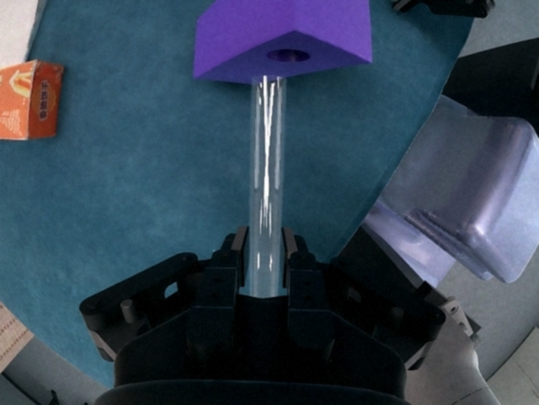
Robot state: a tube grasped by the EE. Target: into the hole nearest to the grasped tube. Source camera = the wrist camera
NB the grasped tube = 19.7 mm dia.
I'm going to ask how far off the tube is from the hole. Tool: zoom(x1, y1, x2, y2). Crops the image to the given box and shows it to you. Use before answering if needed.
zoom(180, 0, 380, 200)
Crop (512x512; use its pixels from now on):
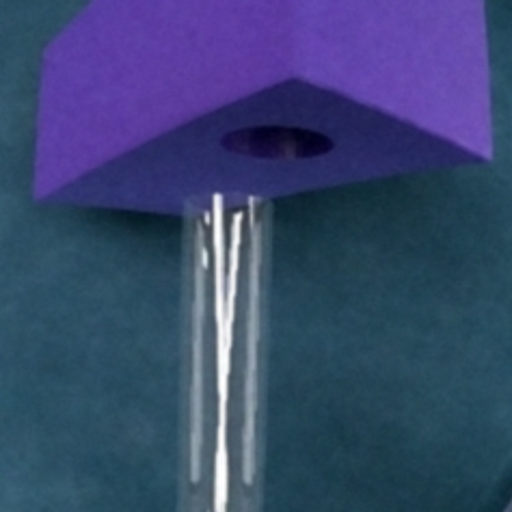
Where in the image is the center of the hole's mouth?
(276, 143)
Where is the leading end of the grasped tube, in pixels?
(228, 202)
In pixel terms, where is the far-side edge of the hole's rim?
(274, 158)
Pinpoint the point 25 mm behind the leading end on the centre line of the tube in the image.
(225, 311)
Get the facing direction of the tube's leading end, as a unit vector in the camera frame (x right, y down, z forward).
[0.03, -0.97, -0.25]
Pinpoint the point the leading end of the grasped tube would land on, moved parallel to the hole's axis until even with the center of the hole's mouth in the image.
(229, 146)
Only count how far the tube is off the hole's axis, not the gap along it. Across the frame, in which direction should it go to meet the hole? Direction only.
right
